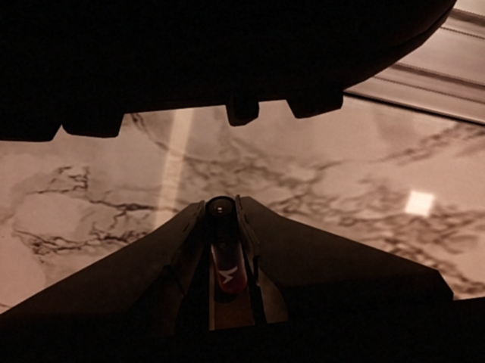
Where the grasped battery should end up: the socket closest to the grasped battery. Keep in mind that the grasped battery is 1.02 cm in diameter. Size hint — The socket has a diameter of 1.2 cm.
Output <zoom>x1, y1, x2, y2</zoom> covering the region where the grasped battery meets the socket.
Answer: <zoom>180, 220, 290, 330</zoom>
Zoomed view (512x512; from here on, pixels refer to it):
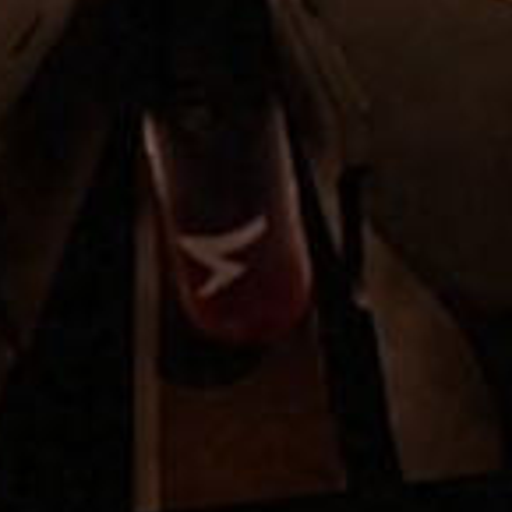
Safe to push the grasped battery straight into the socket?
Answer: Not yet. Move the grasped battery 4 mm left and 2 mm farther from the camera. Then guide it straight in.
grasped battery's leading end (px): (246, 293)
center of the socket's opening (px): (206, 322)
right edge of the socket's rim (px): (276, 305)
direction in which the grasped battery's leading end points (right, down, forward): [0.07, 0.71, 0.70]
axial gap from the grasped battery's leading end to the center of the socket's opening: 6 mm
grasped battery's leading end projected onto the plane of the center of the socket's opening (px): (253, 333)
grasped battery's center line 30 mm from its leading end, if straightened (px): (199, 64)
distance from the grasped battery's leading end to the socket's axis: 4 mm
